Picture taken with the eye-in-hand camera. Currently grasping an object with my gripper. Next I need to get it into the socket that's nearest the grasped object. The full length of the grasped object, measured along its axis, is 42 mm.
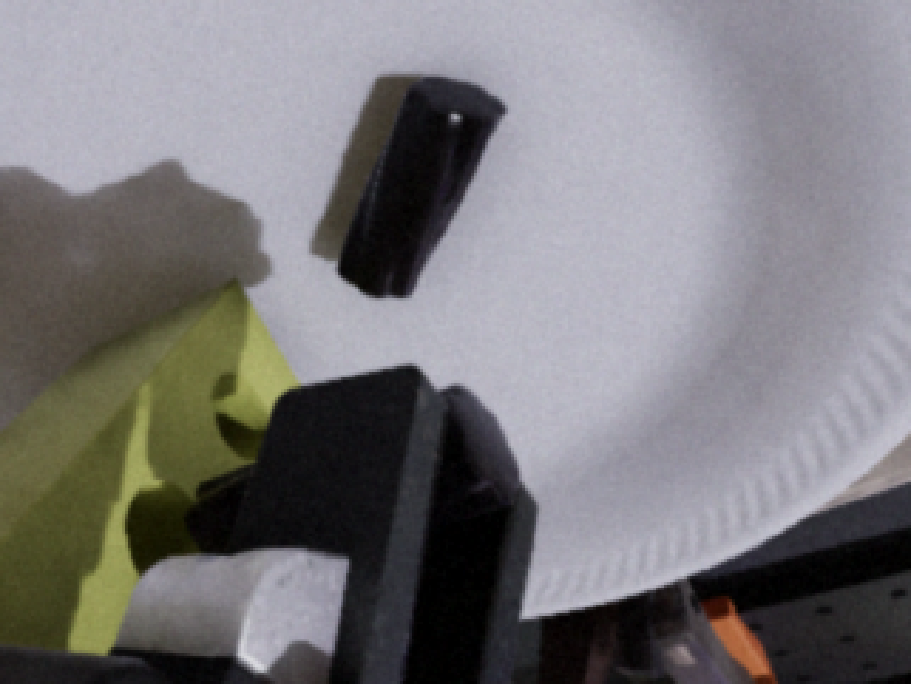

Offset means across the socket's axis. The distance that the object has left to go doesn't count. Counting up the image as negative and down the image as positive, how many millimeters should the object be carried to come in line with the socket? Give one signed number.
-1.8 mm
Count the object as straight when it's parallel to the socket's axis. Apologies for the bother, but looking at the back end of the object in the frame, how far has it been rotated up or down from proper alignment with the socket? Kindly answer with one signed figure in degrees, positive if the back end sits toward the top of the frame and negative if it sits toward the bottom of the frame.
+3°
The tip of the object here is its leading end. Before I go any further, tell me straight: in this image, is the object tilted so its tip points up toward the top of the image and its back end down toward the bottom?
No
